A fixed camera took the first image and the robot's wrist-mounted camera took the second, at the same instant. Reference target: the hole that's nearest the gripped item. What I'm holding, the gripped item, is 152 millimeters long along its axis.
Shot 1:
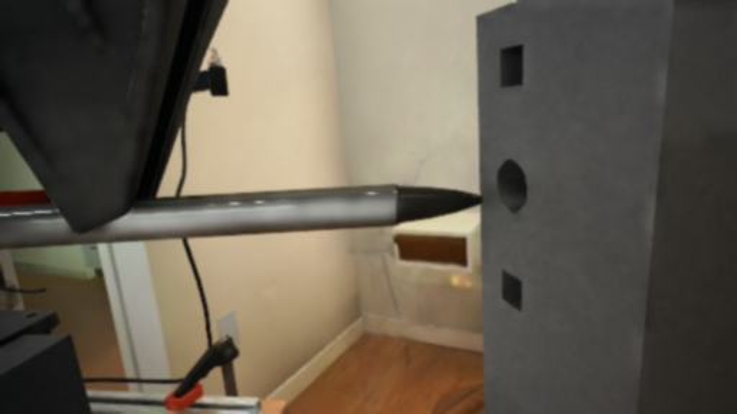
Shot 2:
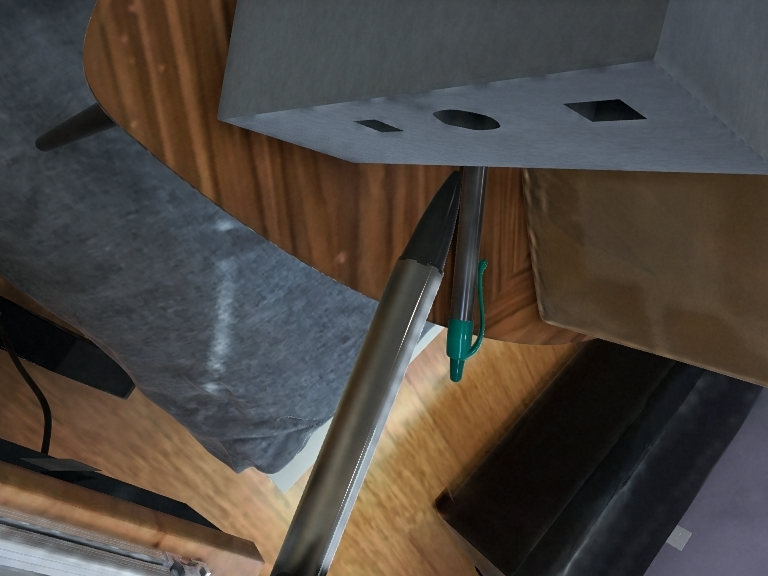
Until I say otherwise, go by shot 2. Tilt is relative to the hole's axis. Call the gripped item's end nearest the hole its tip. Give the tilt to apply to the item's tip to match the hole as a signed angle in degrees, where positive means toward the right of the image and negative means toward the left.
-9°

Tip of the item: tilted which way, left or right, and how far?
9° to the right

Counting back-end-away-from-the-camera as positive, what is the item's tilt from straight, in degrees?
-12 degrees

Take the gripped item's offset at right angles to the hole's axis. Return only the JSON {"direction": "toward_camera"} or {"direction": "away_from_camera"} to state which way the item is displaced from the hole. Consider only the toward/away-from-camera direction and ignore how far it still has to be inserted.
{"direction": "away_from_camera"}

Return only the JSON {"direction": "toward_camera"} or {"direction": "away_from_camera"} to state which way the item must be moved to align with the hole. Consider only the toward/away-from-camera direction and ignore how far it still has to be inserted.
{"direction": "toward_camera"}

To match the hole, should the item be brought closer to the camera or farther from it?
Closer
